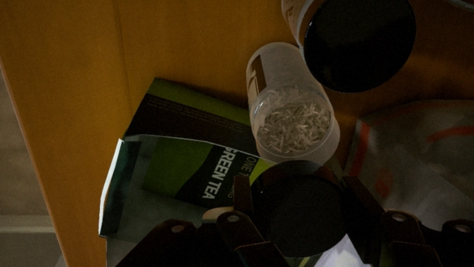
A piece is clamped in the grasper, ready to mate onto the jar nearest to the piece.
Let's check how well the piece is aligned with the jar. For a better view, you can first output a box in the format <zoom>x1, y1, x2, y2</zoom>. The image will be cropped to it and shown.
<zoom>160, 47, 380, 267</zoom>
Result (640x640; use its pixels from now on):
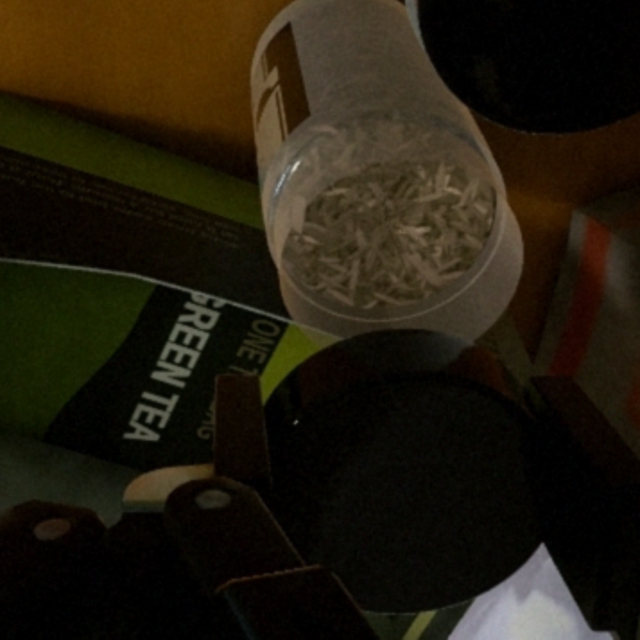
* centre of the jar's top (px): [387, 225]
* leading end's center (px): [395, 450]
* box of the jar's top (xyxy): [268, 115, 508, 323]
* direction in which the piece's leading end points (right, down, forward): [0.01, -0.45, 0.89]
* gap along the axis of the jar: 32.7 mm
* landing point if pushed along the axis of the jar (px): [367, 330]
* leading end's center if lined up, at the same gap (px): [420, 334]
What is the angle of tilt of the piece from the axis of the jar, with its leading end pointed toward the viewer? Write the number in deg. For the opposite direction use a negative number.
-4
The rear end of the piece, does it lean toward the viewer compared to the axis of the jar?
yes
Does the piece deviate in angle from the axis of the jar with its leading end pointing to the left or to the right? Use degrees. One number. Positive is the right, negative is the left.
0
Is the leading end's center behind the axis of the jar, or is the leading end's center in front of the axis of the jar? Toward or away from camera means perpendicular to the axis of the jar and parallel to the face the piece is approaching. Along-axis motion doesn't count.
behind
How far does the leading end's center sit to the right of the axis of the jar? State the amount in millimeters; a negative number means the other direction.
-8.2
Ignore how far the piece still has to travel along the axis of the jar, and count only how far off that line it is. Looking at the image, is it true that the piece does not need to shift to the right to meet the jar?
No
